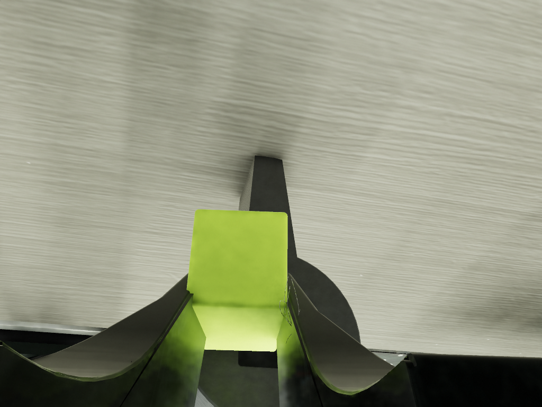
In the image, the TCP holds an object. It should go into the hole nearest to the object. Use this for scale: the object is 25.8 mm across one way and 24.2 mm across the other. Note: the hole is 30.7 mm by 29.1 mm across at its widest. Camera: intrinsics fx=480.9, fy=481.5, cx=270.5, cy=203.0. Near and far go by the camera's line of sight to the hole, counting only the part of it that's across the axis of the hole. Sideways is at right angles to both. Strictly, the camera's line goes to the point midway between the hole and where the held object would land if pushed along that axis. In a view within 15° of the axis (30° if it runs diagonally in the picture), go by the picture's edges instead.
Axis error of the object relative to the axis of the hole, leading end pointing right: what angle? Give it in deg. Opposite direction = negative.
7

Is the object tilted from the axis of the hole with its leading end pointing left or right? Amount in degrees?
Right, 7°

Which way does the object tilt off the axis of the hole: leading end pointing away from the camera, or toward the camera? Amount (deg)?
Away, 14°

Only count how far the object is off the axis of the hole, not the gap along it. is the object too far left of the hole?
yes

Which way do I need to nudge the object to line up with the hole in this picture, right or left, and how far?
Right, 13.7 mm

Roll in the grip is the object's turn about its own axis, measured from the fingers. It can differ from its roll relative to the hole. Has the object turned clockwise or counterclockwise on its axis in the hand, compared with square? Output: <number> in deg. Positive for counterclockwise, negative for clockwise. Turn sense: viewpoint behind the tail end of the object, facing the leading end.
0

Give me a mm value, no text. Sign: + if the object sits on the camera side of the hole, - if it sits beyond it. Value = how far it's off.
15.6

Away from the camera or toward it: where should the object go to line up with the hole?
Away from it

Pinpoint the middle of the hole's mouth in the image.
[274, 330]

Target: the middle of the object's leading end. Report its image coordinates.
[241, 312]

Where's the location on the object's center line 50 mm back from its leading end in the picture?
[238, 256]

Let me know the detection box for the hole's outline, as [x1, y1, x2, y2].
[238, 291, 311, 370]

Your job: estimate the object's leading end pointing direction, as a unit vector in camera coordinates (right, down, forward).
[-0.04, 0.48, 0.88]

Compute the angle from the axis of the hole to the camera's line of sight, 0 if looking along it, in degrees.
27°

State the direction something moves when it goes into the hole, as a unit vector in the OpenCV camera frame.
[-0.26, 0.59, 0.77]

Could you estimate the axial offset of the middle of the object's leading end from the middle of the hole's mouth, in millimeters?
28.9 mm

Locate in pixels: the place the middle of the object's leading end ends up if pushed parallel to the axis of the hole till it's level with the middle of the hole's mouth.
[225, 343]
